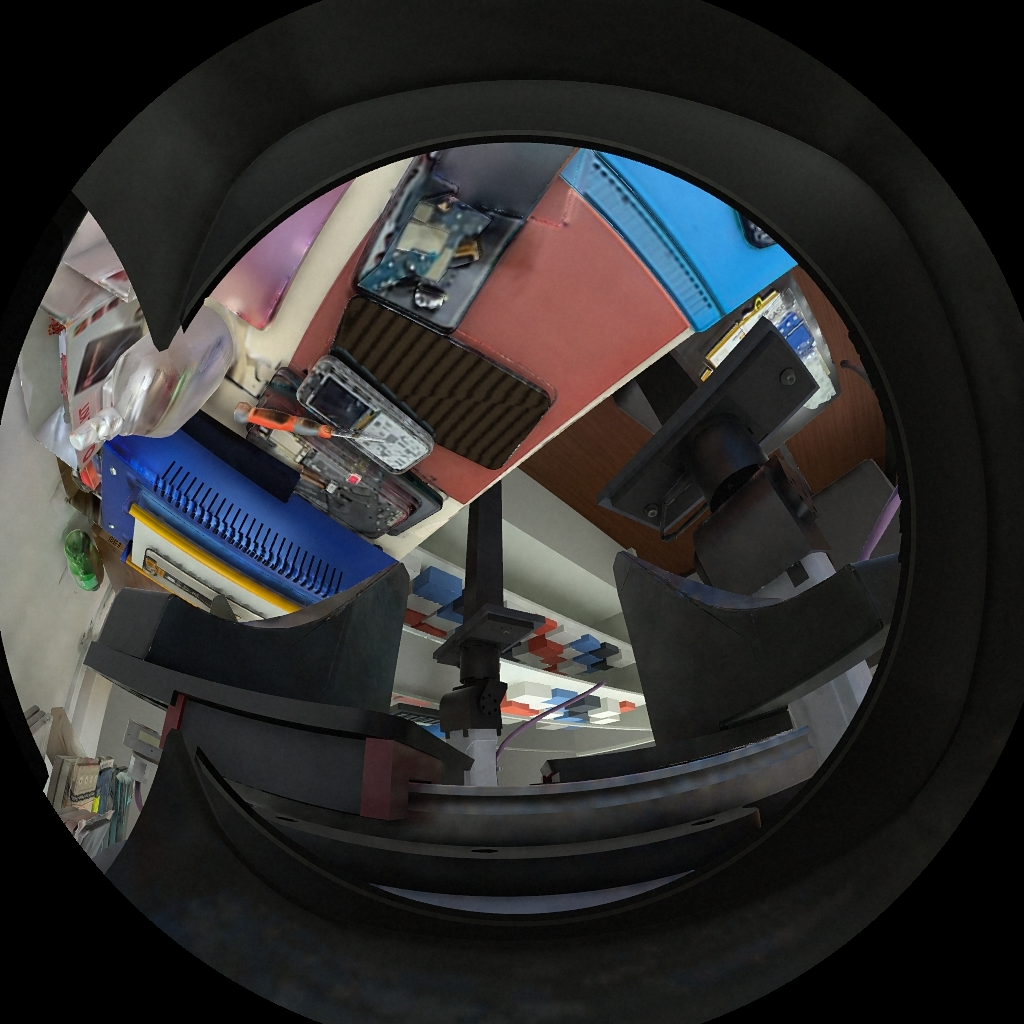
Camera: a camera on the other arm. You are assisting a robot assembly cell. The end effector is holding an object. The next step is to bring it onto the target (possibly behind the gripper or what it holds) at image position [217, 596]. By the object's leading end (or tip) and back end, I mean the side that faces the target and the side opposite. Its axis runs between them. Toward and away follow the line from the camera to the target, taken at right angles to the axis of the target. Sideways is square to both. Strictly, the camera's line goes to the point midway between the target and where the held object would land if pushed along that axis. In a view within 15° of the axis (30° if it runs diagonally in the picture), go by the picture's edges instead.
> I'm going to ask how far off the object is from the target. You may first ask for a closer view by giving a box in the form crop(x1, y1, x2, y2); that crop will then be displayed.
crop(40, 360, 430, 750)
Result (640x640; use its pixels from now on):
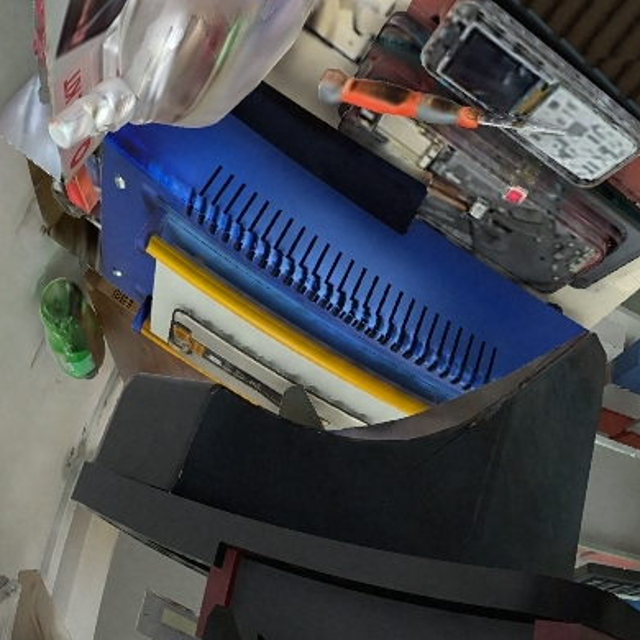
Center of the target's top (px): (291, 388)
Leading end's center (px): (276, 393)
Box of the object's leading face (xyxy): [166, 303, 403, 458]
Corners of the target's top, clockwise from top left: (153, 253), (470, 442), (400, 473), (145, 328)
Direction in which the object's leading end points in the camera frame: [-0.02, -0.74, 0.67]
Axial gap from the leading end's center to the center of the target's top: 3.0 mm
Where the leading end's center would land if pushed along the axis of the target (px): (278, 389)
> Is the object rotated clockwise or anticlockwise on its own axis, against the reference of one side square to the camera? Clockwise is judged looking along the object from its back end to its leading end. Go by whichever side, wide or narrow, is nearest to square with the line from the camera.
Clockwise
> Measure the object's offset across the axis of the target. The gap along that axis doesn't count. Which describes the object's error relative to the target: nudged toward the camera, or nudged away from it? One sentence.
It's nudged away from the camera.
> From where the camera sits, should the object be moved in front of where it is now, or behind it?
in front
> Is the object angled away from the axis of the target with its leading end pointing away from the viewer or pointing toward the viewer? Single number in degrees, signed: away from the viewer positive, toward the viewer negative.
-1
